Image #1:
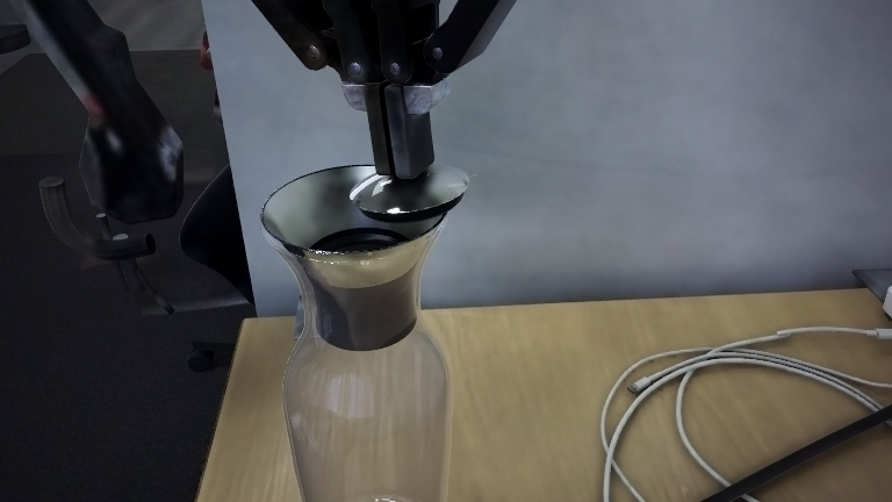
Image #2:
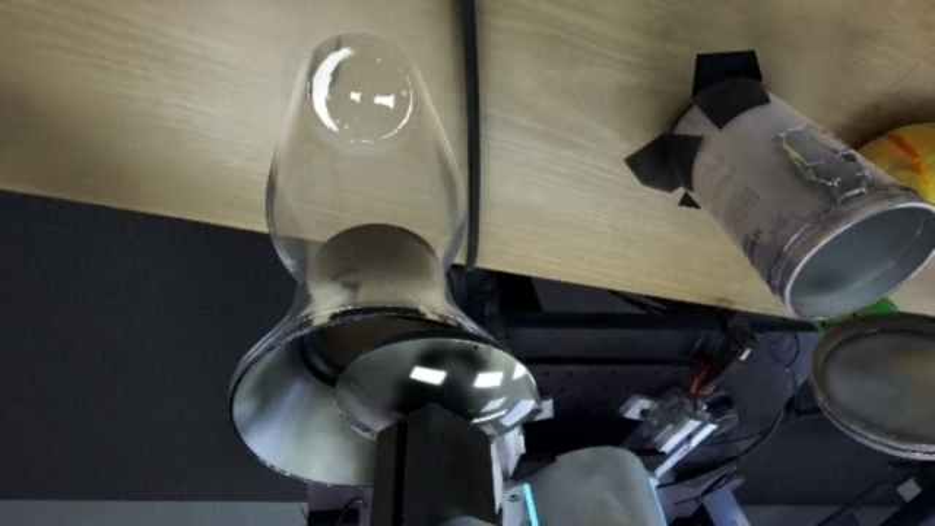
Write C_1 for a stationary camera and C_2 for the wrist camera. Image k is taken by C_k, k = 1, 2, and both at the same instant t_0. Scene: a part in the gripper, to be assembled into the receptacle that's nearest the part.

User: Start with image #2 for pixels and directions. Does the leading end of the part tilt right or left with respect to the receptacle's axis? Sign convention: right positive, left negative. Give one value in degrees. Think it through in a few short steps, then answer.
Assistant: Leading end at (436, 378)
10 mm back along its center line: (436, 411)
If it were straight, that would be at (441, 409)
The difference has a component of 4.7 px left
At about 4.02 px/mm, that's 4.7 / 4.02 = 1.2 mm
Its rear end leans asin(1.2 / 10) = 7° that way, so its leading end points right
Answer: 7
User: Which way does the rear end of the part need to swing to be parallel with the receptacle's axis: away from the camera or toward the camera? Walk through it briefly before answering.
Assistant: If it were straight, the part would be seen about 51° from end-on
It's seen about 56° from end-on
Its rear end leans 56 - 51 = 5° away from the camera, so its leading end points toward the camera
Answer: toward
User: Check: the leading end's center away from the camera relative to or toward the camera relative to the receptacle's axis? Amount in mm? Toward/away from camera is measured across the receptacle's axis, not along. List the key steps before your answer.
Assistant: Image #2: leading end at (436, 378), receptacle at (378, 415)
Image #1: leading end at (411, 202), receptacle at (355, 204)
Let g be the gap along the axis, d the offset away from image #2's camera, and s the offset to the right in image #2
s ≈ 16.7 mm
In image #2 it looks -8.2 mm out along the axis: 0.81 g + 0.58 d - 0.04 s = -8.2
In image #1 it looks 23.9 mm across the axis (right is positive): -0.97 d + 0.23 s = 23.9
Solving: g = 5.5 mm, d = -20.7 mm
Answer: 20.7 mm toward
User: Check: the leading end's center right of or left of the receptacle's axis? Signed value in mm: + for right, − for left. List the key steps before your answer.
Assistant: Leading end at (436, 378), receptacle at (378, 415)
Gap along the axis ≈ 5.4 mm
Pushed straight in, it lands at (434, 362)
Its miss has a component of 59.8 px right
Scale that way ≈ 3.58 px/mm
Offset = 59.8 / 3.58 = 16.7 mm
Answer: 16.7
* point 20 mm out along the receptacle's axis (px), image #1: (351, 163)
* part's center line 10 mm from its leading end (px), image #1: (408, 180)
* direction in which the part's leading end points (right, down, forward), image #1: [0.12, 0.88, 0.46]
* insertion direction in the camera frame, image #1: [0.00, 0.84, 0.54]
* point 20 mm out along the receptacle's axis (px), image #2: (380, 479)
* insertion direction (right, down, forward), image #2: [-0.16, -0.62, 0.77]
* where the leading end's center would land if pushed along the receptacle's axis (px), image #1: (412, 213)
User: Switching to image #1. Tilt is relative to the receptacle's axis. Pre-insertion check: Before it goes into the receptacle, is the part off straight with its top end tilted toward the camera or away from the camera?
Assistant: Its top end is tilted 5° away from the camera.
